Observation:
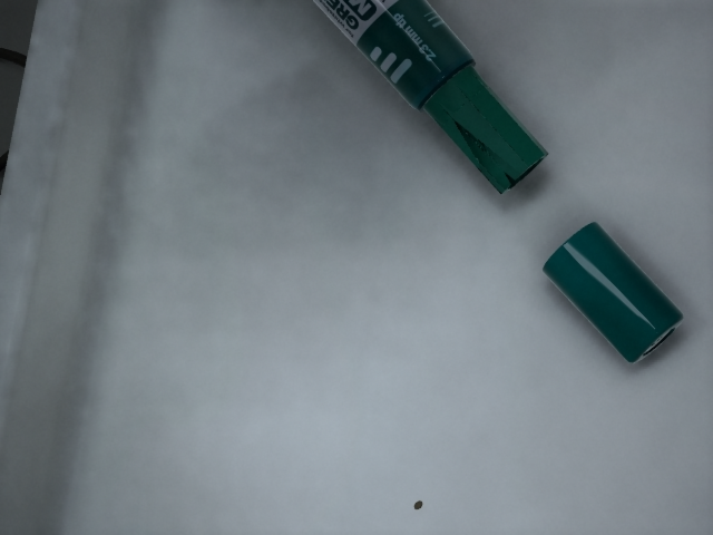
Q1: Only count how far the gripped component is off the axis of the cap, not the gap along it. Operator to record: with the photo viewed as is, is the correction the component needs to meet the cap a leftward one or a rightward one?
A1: Leftward

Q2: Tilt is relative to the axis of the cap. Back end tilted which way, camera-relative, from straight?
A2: Toward the camera.

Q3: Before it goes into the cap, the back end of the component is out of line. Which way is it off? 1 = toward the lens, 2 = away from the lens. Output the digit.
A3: 1

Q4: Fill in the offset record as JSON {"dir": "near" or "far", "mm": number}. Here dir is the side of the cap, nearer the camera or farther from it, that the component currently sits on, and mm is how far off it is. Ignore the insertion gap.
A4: {"dir": "near", "mm": 2}

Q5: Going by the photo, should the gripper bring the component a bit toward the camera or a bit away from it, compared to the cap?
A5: A bit away from the camera, 2 mm.
